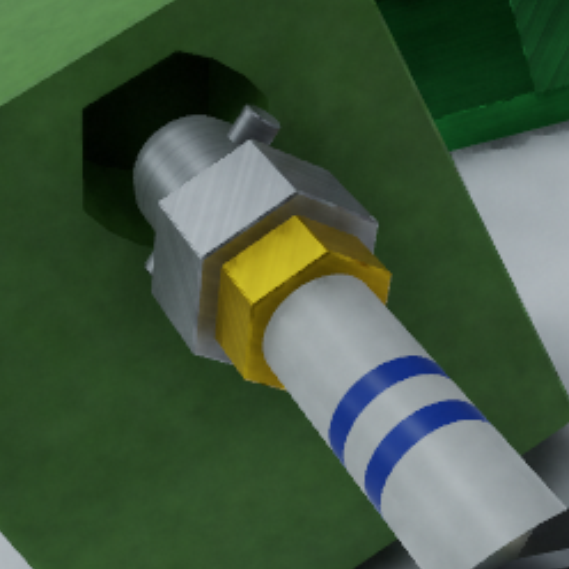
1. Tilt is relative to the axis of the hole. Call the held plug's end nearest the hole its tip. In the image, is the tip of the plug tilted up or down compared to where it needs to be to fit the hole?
up
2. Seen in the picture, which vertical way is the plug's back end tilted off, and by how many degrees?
Down, 9°
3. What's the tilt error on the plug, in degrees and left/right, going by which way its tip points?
8° left
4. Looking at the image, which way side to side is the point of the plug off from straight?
Left
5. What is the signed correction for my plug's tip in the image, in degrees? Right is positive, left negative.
8°
